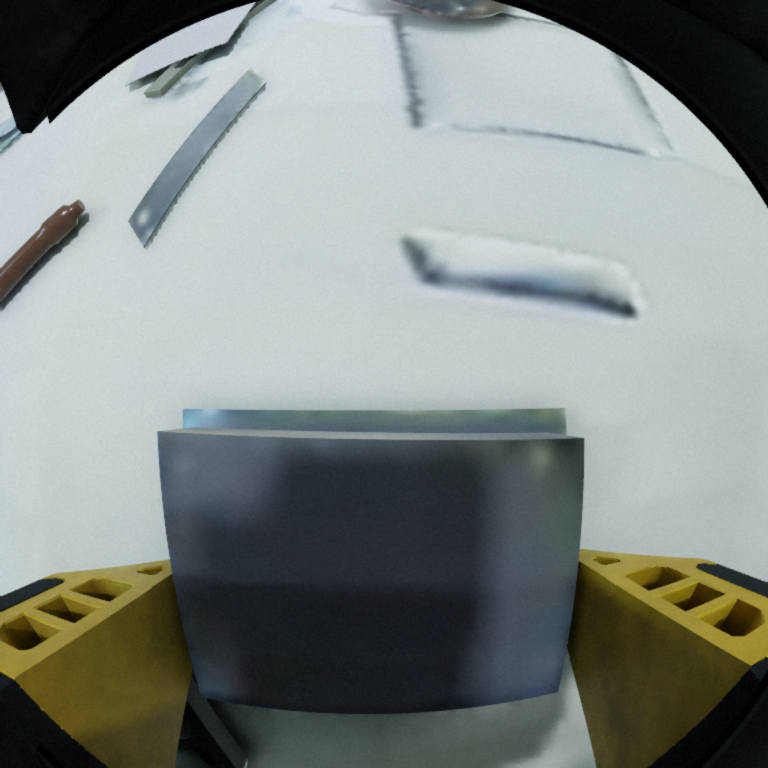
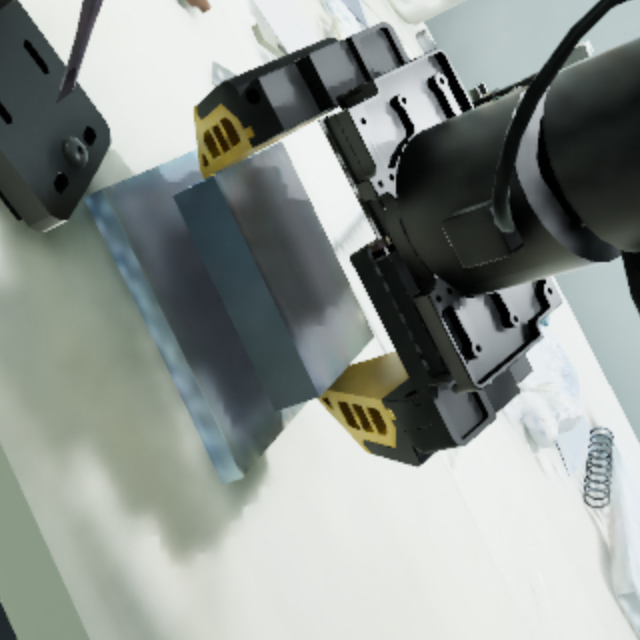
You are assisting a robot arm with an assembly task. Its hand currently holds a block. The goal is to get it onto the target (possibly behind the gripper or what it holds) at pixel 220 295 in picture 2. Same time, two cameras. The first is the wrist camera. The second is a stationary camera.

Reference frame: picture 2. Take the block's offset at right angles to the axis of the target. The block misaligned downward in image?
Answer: No

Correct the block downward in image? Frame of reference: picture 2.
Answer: Yes

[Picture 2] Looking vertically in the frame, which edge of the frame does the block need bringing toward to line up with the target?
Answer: The bottom edge

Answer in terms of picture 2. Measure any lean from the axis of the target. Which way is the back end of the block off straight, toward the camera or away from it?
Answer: Toward the camera, by 4°.

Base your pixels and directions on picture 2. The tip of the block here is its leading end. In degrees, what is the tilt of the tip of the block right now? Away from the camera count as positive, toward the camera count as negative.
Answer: +4°

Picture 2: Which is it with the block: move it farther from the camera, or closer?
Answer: Move it closer to the camera, 9 mm.

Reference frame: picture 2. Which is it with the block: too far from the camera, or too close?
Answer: Too far from the camera, 9 mm.
